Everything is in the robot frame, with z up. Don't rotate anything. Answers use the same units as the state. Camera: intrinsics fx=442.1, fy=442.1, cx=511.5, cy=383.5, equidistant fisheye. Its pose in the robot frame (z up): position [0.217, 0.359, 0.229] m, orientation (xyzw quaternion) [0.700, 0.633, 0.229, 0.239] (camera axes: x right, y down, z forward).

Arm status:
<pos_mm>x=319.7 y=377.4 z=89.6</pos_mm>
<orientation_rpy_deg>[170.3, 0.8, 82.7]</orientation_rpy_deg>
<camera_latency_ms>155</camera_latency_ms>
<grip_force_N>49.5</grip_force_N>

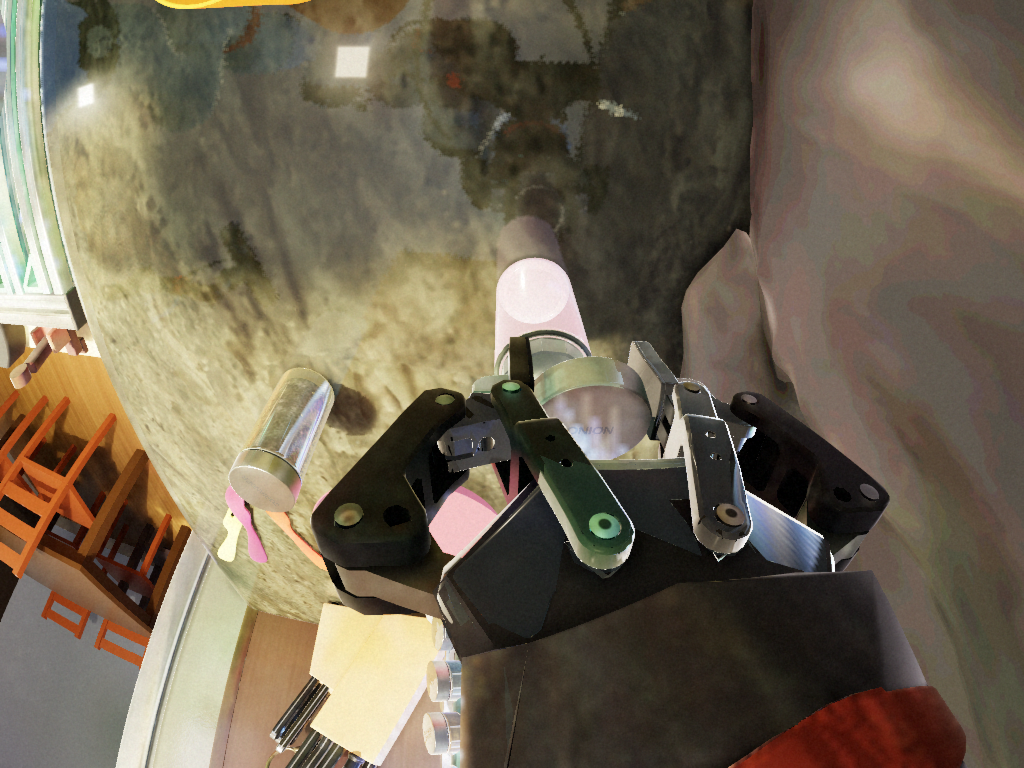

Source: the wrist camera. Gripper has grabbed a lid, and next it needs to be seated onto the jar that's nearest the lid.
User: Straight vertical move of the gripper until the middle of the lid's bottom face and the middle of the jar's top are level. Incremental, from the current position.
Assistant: x=0.0 y=0.0 z=-23.2
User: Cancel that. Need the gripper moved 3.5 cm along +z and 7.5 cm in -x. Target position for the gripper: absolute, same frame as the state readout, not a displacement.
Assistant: x=244.7 y=377.4 z=124.6
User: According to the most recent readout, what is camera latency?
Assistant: 155 ms
